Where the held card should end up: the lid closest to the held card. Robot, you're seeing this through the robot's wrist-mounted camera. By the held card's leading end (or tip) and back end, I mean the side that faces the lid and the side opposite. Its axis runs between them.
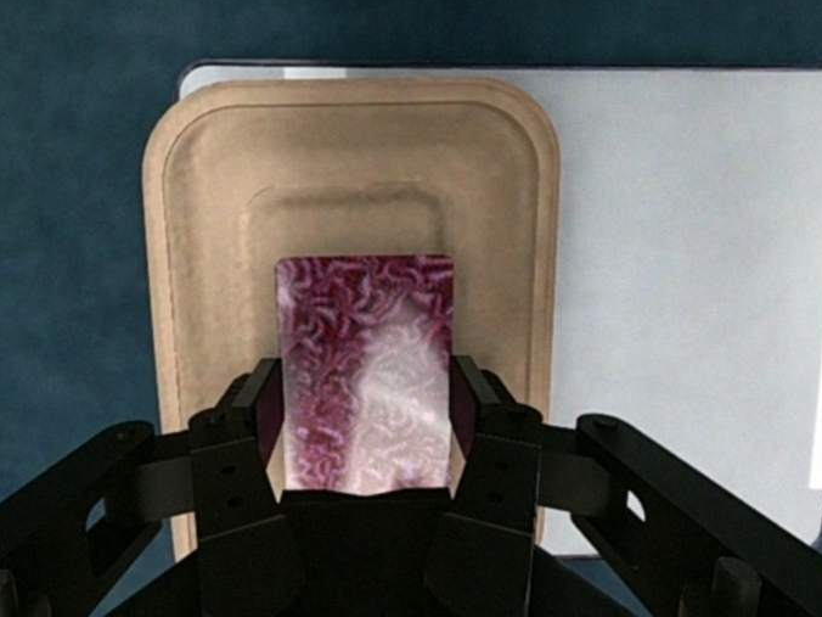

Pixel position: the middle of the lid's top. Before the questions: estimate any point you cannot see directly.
(352, 377)
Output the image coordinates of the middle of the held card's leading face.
(370, 383)
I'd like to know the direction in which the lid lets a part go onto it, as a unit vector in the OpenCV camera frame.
[-0.01, -0.14, 0.99]
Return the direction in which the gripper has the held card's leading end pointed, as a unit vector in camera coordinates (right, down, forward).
[-0.01, -0.18, 0.98]
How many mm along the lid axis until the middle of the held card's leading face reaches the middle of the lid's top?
3.8 mm
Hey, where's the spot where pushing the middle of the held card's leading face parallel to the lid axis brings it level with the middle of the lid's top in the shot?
(370, 379)
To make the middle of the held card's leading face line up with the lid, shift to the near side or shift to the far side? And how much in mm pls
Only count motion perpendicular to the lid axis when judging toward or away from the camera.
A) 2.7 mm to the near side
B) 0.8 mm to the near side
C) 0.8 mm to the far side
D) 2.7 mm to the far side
B
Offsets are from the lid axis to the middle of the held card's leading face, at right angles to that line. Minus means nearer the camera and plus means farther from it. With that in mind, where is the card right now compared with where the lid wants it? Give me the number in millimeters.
+0.8 mm
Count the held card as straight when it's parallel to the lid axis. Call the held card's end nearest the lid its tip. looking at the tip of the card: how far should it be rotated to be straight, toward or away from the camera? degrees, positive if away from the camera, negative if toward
+2.0°
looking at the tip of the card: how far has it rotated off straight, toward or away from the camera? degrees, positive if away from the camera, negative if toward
-2.0°
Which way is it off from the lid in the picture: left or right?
Right
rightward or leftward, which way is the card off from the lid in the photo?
rightward
